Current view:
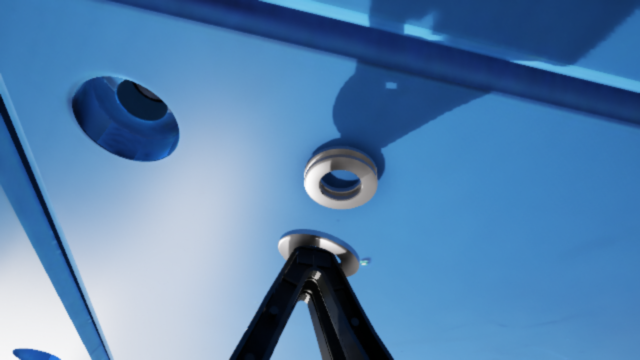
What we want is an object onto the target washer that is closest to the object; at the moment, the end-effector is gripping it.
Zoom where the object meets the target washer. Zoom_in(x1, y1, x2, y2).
zoom_in(210, 110, 430, 330)
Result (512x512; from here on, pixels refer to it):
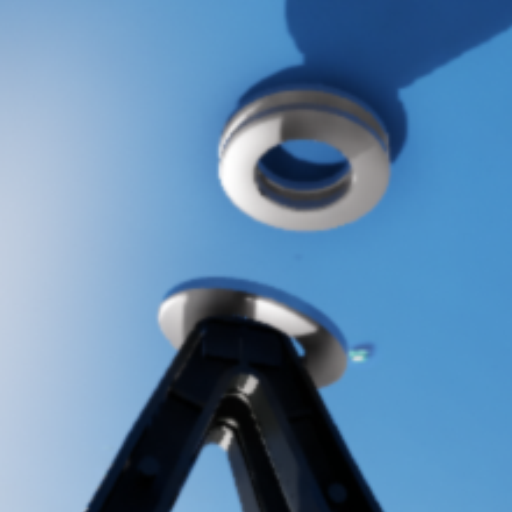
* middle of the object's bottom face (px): (254, 331)
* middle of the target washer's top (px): (304, 177)
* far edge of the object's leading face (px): (255, 374)
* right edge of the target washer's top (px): (390, 182)
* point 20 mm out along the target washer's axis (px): (300, 265)
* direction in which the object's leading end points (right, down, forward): [0.26, -0.76, 0.60]
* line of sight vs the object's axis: 63°
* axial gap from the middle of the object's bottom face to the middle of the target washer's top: 30.7 mm
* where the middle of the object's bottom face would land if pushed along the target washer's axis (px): (265, 188)
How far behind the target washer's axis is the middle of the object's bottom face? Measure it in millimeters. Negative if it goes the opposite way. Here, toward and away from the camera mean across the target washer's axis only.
3.5
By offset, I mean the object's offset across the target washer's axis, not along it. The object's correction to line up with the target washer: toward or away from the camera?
Toward
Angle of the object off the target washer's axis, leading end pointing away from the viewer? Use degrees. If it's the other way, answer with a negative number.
-7
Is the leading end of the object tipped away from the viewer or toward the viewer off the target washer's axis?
toward
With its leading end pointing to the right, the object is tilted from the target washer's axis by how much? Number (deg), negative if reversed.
11
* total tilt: 14°
